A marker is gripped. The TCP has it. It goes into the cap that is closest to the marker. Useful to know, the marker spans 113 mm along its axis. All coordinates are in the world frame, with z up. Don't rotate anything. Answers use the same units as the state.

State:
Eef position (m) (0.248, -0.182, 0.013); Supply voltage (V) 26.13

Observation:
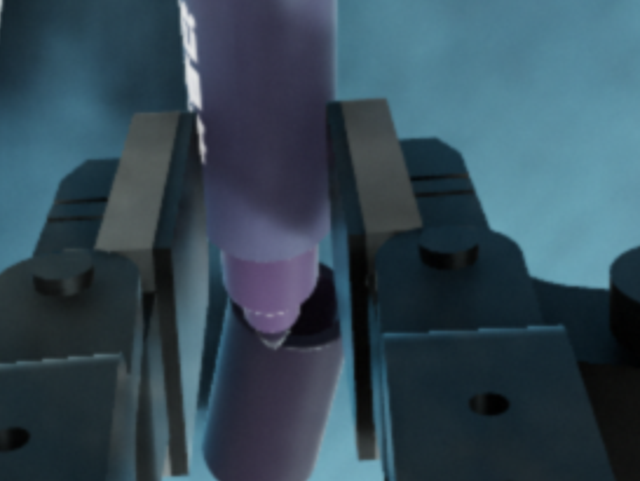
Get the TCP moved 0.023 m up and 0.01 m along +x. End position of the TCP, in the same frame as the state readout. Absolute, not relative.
(0.258, -0.182, 0.036)
